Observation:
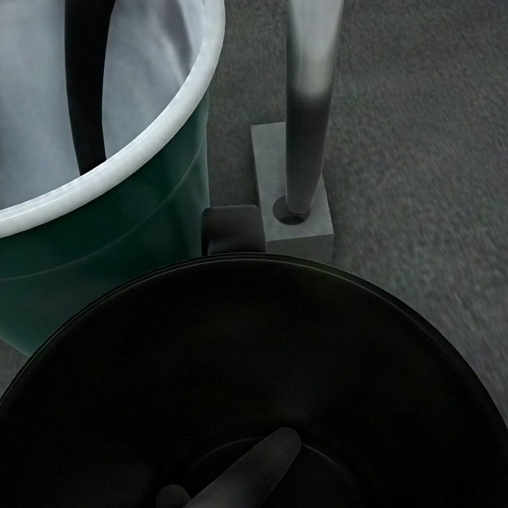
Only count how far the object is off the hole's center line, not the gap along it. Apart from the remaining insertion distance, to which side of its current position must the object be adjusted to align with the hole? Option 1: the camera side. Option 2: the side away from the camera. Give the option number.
1

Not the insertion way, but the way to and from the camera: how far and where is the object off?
0.9 mm too far from the camera

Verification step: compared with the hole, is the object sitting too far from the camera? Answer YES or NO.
YES

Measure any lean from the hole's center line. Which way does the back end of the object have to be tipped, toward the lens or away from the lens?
Away from the lens

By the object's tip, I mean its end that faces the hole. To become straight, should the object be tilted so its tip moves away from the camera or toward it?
It should be tilted so its tip moves toward the camera.

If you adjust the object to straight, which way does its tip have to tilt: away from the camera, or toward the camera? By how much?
Toward the camera, 6 degrees

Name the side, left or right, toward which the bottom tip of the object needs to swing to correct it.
right

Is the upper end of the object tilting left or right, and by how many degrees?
Right, 3 degrees

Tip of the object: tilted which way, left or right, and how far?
3° to the left

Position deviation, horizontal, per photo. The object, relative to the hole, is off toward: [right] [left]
Right

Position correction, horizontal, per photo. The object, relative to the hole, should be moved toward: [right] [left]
Left
